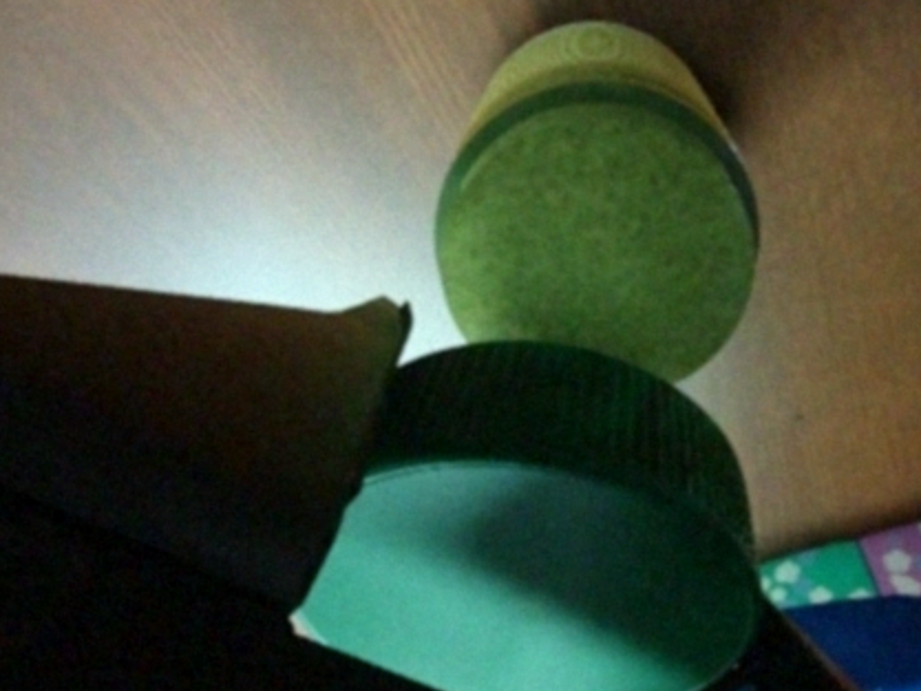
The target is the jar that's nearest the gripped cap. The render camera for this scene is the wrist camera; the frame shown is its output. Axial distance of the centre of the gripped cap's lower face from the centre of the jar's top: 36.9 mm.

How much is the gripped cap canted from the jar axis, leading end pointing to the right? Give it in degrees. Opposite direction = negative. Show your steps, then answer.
Leading end at [538, 508]
20 mm back along its center line: [520, 622]
If it were straight, that would be at [528, 624]
The difference has a component of 7.9 px to the left
At about 7.34 px/mm, that's 7.9 / 7.34 = 1.1 mm
Its tail end leans asin(1.1 / 20) = 3° that way, so its leading end points to the right
Answer: 3
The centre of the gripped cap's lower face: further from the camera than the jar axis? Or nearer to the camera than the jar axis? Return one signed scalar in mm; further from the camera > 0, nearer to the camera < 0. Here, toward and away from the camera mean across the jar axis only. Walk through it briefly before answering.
Leading end at [538, 508], jar at [598, 287]
Gap along the axis ≈ 36.9 mm
Pushed straight on, it lands at [550, 370]
Its miss has a component of 84.1 px further from the camera
Scale that way ≈ 4.19 px/mm
Offset = 84.1 / 4.19 = 20.1 mm
Answer: 20.1
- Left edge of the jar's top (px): [439, 279]
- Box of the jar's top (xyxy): [439, 120, 756, 404]
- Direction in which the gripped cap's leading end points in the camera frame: [0.05, -0.64, 0.77]
